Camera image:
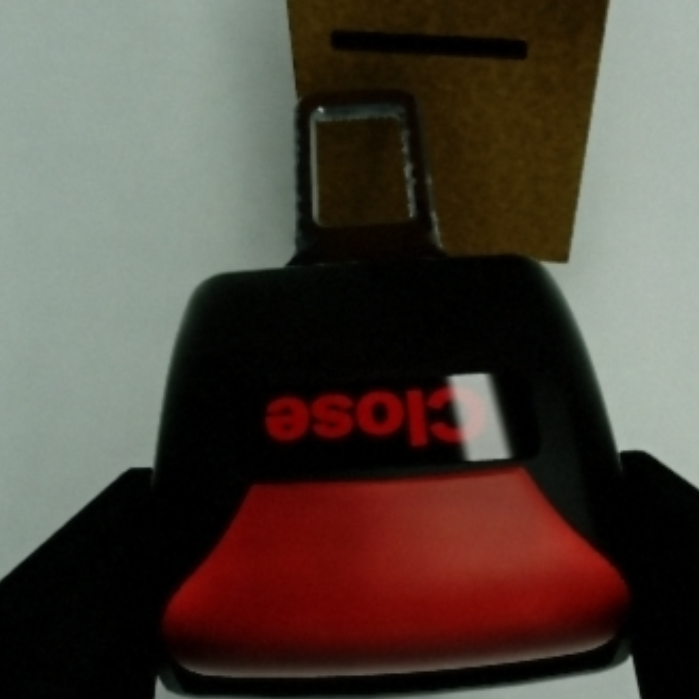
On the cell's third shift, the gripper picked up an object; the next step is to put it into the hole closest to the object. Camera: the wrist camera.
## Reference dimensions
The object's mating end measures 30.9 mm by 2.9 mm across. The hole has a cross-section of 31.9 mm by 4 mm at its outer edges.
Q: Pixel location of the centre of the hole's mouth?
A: (427, 45)
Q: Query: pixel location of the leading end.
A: (355, 94)
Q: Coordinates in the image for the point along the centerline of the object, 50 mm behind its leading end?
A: (375, 360)
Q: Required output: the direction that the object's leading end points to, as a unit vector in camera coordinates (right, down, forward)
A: [-0.05, -0.73, 0.68]
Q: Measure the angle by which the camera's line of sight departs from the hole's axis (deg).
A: 37.4°
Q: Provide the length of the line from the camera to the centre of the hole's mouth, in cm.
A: 16.9 cm
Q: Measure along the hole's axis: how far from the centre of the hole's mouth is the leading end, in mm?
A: 10.1 mm
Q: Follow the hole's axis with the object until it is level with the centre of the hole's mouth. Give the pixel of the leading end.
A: (364, 55)
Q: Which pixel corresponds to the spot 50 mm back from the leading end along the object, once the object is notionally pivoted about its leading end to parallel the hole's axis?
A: (299, 351)
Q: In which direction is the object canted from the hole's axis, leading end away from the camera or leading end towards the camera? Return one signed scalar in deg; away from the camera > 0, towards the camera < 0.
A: -0.4
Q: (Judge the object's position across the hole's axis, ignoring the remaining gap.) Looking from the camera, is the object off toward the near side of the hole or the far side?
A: Far side
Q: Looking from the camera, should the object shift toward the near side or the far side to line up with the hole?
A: Near side
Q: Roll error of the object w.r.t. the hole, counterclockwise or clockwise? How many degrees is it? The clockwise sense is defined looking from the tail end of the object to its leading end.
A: Clockwise, 0.5°
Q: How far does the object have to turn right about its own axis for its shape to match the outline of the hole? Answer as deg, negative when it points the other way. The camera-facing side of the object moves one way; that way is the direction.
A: -0.5
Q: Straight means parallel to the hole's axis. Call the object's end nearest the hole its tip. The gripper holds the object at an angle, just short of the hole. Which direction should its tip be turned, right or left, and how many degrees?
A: Right, 11.1 degrees
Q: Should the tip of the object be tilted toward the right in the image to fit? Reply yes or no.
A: yes
